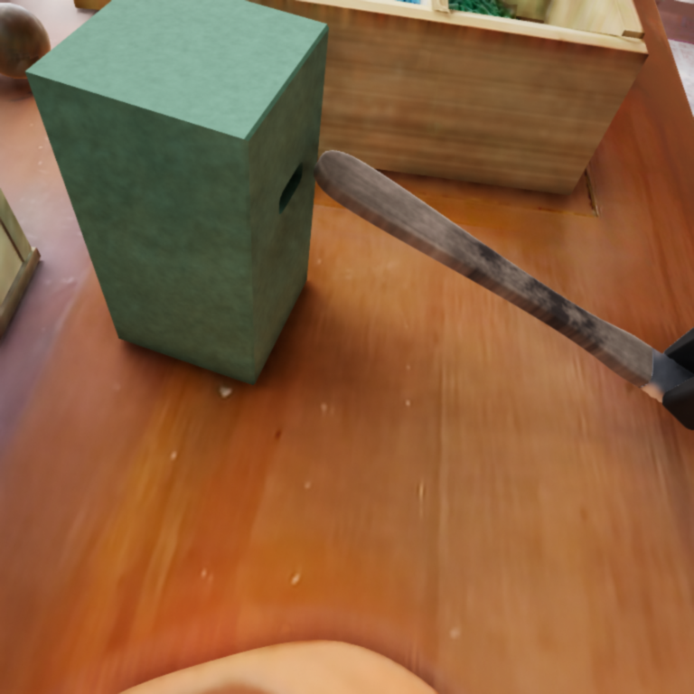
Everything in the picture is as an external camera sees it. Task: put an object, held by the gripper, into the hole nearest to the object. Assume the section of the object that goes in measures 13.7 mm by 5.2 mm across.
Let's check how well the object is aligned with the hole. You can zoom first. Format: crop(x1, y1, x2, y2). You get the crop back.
crop(220, 10, 530, 320)
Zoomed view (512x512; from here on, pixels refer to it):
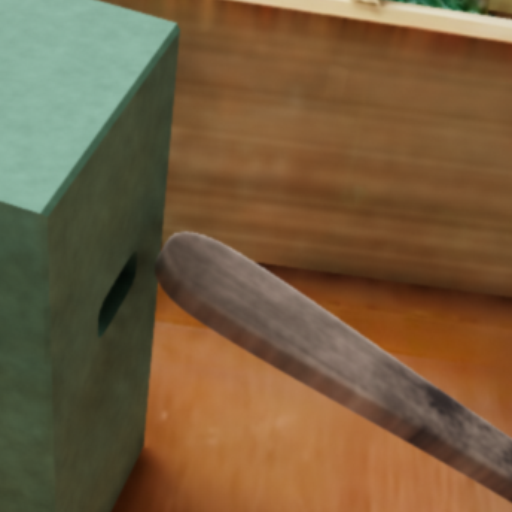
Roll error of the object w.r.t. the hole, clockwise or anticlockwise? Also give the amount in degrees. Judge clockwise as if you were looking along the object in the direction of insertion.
Anticlockwise, 1°
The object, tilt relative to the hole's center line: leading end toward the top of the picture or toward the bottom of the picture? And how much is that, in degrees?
Up, 14°
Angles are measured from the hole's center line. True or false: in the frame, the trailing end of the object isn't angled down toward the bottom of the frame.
False
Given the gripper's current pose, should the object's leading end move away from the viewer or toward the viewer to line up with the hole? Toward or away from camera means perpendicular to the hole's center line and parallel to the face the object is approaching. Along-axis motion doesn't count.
Toward
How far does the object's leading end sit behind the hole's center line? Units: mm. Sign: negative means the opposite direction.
5.2
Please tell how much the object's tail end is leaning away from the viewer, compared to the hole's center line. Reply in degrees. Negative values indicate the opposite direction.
14
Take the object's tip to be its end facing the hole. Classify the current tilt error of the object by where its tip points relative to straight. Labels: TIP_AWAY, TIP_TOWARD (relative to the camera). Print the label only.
TIP_TOWARD
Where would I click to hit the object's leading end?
(161, 250)
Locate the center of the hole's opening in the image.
(117, 293)
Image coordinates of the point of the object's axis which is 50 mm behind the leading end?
(439, 425)
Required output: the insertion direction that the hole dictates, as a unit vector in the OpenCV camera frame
[-0.94, -0.32, 0.09]
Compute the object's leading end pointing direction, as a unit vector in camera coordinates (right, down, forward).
[-0.85, -0.48, -0.20]
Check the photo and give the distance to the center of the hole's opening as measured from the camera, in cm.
14.5 cm
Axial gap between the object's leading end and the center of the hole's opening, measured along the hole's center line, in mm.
3.2 mm
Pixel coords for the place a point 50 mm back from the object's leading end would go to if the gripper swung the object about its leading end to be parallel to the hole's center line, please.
(496, 354)
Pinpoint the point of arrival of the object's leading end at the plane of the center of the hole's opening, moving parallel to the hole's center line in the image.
(140, 243)
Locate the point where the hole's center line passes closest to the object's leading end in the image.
(139, 300)
